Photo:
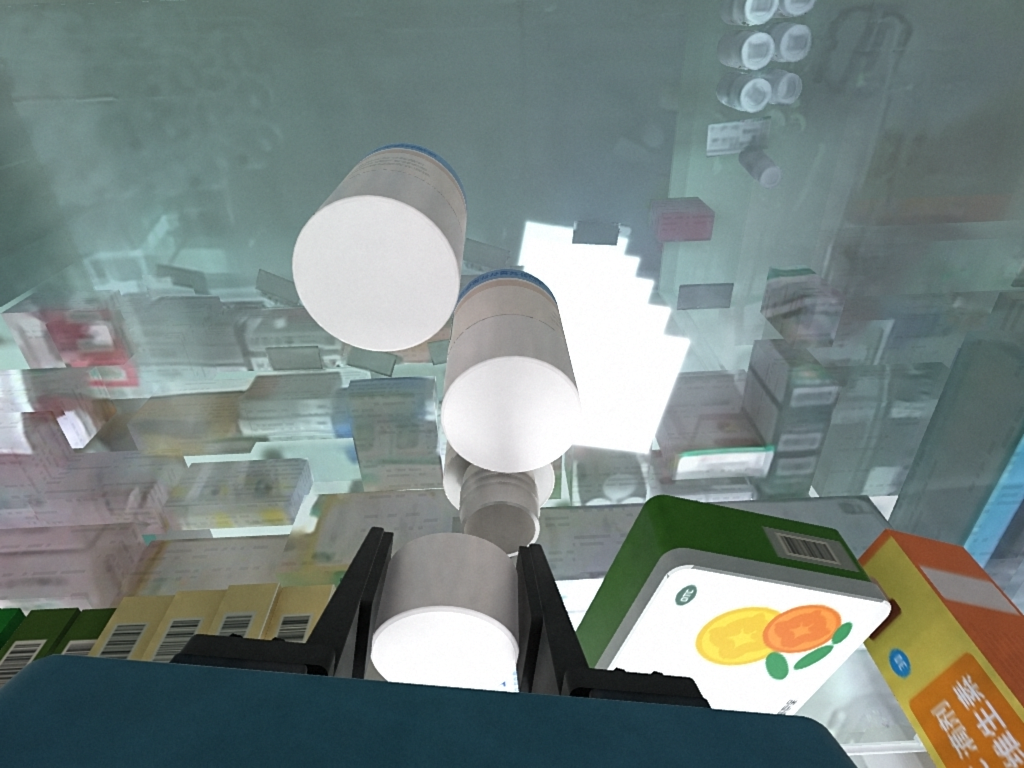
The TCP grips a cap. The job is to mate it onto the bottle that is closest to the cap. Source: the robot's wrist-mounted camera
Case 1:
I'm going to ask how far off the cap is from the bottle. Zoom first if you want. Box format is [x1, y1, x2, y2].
[260, 380, 590, 710]
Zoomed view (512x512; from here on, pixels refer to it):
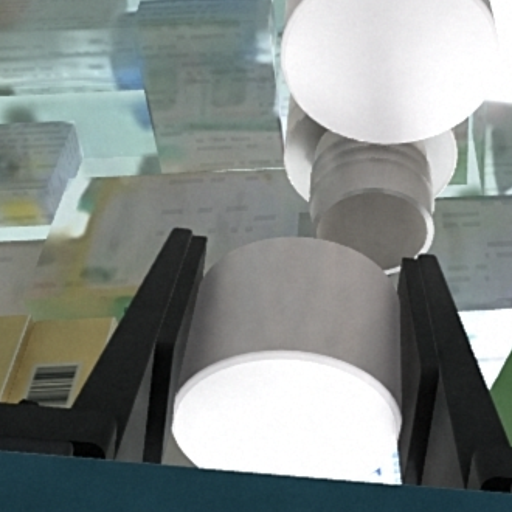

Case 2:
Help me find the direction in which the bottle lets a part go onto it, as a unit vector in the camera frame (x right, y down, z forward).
[-0.03, -0.53, 0.85]

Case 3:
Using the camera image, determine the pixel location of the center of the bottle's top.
(372,233)

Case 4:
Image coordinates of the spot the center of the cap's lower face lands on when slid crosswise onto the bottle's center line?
(373,293)

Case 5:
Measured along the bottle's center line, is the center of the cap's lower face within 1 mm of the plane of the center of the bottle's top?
No

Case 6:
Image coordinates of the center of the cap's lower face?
(298,308)

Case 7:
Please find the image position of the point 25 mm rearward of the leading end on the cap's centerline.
(287,423)

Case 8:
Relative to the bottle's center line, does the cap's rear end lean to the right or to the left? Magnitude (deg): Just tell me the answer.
Left, 2°

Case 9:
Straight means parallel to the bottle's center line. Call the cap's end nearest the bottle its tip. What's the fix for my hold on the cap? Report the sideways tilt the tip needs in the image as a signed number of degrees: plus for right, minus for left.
-2°

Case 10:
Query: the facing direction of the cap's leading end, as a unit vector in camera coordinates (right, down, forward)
[-0.01, -0.52, 0.85]

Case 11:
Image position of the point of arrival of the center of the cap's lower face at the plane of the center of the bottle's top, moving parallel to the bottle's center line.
(302,248)

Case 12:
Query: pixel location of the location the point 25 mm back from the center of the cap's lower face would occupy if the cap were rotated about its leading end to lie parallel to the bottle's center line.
(291,424)

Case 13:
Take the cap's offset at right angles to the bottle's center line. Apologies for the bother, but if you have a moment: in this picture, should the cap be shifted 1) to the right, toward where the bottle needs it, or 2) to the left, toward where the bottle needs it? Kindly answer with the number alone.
1

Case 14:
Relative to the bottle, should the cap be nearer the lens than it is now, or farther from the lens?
Nearer

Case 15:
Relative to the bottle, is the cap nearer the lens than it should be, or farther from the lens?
Farther
